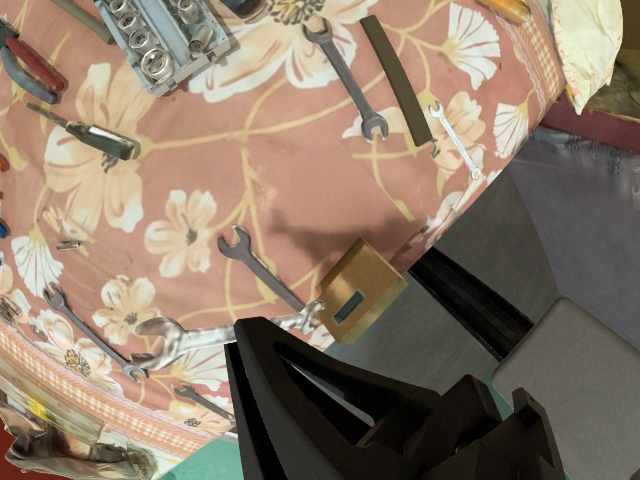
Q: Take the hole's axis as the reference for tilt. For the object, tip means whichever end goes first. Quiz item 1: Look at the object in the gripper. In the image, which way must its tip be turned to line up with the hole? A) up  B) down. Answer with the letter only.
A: B
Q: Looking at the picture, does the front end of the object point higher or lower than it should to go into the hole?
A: higher
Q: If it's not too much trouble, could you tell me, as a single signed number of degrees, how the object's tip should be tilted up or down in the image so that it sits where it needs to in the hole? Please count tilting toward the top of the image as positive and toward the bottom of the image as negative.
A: -14°
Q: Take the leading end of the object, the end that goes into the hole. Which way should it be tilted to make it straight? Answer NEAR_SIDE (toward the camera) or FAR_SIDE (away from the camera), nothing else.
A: NEAR_SIDE
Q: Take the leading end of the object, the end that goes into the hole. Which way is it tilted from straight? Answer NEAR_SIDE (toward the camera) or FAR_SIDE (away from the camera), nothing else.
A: FAR_SIDE
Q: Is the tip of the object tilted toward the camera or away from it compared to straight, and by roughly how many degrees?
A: Away from the camera, 6°
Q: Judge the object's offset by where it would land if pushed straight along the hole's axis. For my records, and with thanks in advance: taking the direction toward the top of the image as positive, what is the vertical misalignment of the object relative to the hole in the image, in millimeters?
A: -8.1 mm
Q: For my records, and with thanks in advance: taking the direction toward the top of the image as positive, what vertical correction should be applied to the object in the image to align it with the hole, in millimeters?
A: +8.1 mm
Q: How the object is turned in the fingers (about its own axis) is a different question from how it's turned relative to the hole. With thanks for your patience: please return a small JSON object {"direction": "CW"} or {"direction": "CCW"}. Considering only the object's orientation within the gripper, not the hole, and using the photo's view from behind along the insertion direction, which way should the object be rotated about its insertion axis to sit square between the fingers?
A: {"direction": "CW"}
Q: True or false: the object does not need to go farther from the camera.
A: False
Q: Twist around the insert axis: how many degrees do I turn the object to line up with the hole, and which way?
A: 17°, clockwise
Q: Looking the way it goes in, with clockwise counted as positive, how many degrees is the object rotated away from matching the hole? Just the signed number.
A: -17
